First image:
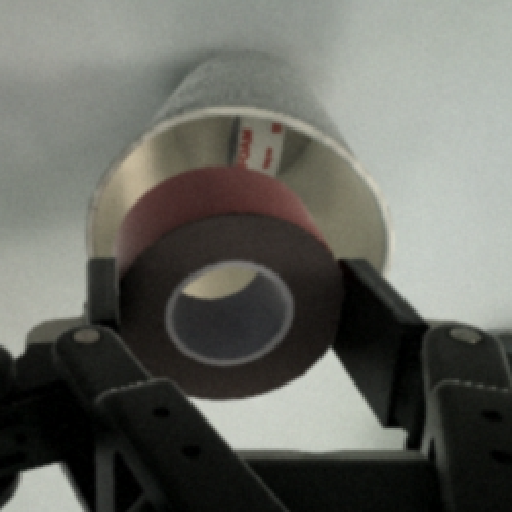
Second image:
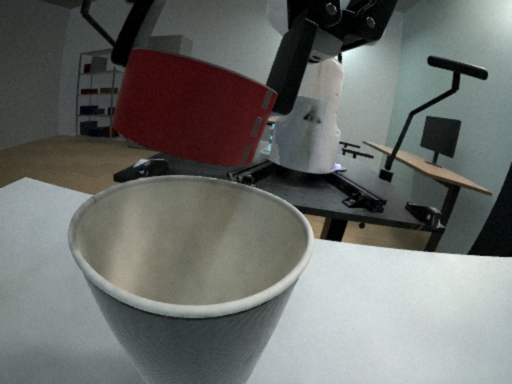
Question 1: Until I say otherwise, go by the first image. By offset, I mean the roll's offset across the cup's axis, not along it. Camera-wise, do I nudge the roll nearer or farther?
farther

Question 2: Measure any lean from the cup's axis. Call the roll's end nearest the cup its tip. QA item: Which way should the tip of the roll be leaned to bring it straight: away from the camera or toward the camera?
The tip should be leaned 2.9° away from the camera.

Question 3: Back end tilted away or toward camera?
away

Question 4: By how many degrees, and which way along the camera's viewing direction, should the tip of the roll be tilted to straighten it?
2.9° away from the camera

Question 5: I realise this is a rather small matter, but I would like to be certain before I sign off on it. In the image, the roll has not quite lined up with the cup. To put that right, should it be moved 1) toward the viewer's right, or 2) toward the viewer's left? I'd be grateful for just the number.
1

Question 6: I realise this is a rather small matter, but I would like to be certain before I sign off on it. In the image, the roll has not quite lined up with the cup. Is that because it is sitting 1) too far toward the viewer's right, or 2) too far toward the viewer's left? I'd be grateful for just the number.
2

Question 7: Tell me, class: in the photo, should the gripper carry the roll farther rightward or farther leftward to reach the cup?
It should carry it farther rightward.

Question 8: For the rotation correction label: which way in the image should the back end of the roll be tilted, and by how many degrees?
Left, 12.1°

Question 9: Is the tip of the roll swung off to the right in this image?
No.

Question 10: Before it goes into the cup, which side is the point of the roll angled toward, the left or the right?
It's angled toward the left.
